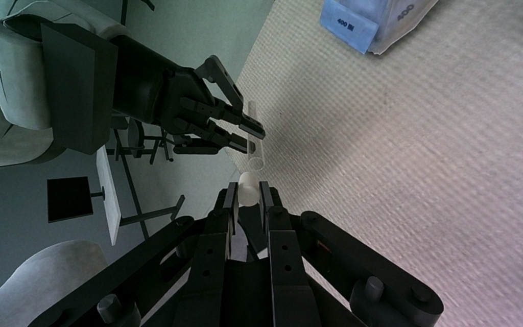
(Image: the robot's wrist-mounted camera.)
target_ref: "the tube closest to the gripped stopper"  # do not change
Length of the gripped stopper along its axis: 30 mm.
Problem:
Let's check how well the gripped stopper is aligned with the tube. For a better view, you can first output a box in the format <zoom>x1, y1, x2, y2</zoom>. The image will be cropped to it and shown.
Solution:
<zoom>210, 110, 310, 210</zoom>
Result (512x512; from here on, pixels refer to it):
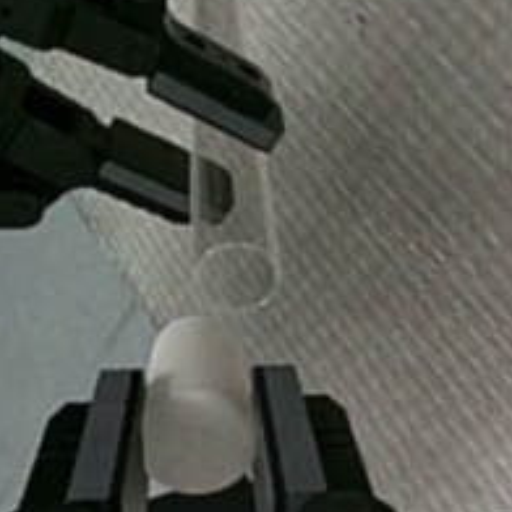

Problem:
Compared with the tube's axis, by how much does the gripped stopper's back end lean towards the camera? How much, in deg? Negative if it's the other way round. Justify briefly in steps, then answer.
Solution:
If it were straight, the gripped stopper would be seen about 43° from end-on
It's seen about 29° from end-on
Its back end leans 43 - 29 = 14° closer to the camera, so its leading end points farther from the camera
Final answer: 14

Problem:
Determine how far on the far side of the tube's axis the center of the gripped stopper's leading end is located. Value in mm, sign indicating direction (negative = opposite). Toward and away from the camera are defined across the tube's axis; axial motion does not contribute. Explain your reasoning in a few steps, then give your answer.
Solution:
Leading end at [197, 352], tube at [236, 280]
Gap along the axis ≈ 34.4 mm
Pushed straight in, it lands at [195, 242]
Its miss has a component of 39.1 px closer to the camera
Scale that way ≈ 3.58 px/mm
Offset = 39.1 / 3.58 = 10.9 mm
Final answer: -10.9

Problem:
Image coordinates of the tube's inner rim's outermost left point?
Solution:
[197, 281]

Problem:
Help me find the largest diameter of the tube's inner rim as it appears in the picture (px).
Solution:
78

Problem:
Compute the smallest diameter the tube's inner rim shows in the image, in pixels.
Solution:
60

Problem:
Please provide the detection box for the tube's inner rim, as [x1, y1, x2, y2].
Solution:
[197, 249, 275, 309]

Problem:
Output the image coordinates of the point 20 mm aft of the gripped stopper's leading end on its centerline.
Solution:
[197, 411]

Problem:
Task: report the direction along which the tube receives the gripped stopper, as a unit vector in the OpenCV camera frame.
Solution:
[-0.07, -0.62, 0.78]

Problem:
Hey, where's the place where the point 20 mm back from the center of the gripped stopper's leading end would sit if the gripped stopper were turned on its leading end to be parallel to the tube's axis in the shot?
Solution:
[198, 433]
